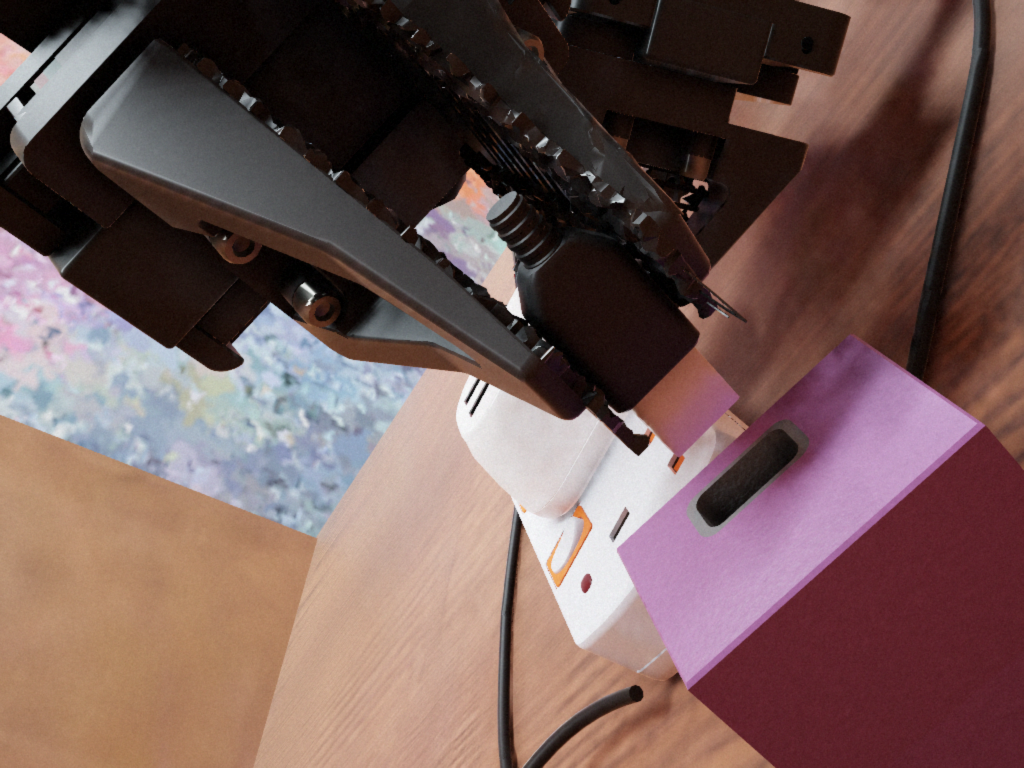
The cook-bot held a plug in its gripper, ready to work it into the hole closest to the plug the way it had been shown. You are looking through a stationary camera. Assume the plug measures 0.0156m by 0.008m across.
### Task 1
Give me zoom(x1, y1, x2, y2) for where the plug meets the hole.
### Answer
zoom(390, 60, 870, 540)
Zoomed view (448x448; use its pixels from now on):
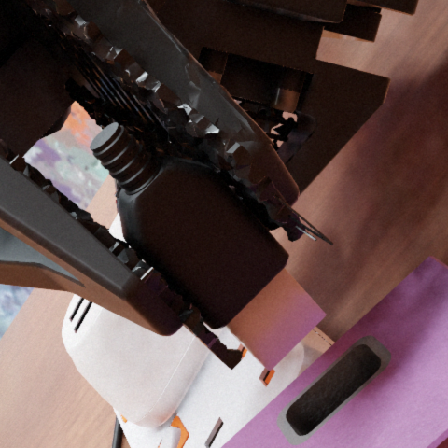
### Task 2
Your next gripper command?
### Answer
Tilt the plug's back end 3 degrees further from the camera, pivoting on its leading end. Turn it 7 degrees clockwise, as seen from its back end. Move the plug 1.1 mm to the left and 1.4 mm further from the camera. Then slide it straight in.
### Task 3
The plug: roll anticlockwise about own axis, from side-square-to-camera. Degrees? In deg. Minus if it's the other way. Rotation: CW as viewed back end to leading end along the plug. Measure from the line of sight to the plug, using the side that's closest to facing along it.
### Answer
5
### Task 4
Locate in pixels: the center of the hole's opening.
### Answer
(332, 389)
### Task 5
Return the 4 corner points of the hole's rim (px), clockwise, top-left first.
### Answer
(282, 413), (362, 340), (385, 363), (301, 440)
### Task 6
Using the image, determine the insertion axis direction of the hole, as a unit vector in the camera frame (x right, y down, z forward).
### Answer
[0.68, 0.65, 0.35]
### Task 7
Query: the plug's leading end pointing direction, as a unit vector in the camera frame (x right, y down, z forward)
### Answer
[0.65, 0.64, 0.40]
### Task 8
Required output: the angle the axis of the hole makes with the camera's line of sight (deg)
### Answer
59 degrees
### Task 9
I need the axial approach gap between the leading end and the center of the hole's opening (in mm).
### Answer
12.0 mm
